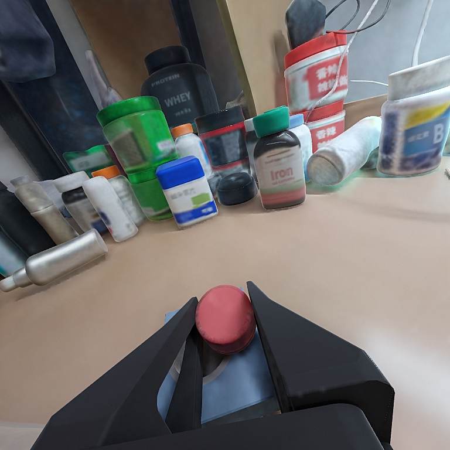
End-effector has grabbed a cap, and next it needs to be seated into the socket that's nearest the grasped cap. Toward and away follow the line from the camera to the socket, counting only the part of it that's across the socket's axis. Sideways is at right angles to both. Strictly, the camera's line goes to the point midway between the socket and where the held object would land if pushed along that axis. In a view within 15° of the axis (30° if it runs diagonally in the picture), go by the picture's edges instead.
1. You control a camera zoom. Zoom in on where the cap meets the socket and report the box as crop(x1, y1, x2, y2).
crop(130, 230, 330, 430)
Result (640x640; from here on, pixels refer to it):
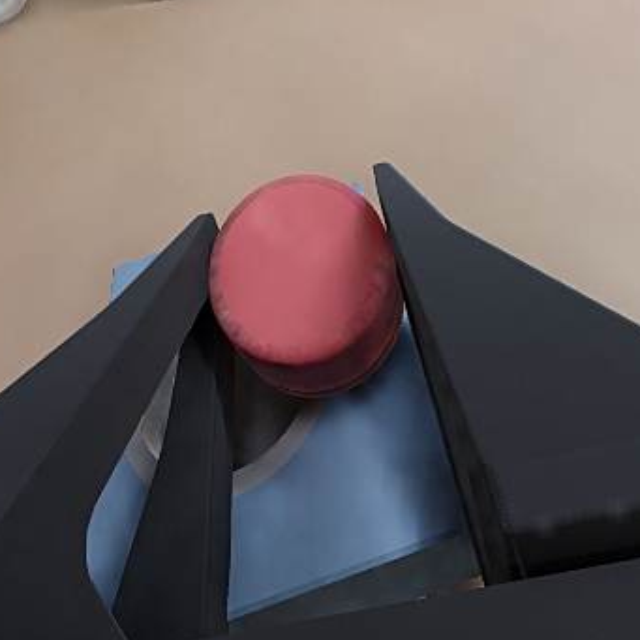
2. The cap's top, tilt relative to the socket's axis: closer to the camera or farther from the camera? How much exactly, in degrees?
Closer, 15°
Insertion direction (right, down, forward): [0.28, 0.84, 0.47]
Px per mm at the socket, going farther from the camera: 4.9
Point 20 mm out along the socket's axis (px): (185,302)
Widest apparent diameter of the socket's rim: 210 px
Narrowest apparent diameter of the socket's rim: 157 px
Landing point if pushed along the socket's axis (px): (324,313)
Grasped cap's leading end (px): (316,295)
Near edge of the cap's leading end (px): (369,377)
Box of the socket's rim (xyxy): [138, 282, 313, 477]
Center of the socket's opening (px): (225,368)
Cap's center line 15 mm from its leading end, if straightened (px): (293,243)
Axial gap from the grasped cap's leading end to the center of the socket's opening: 5.6 mm
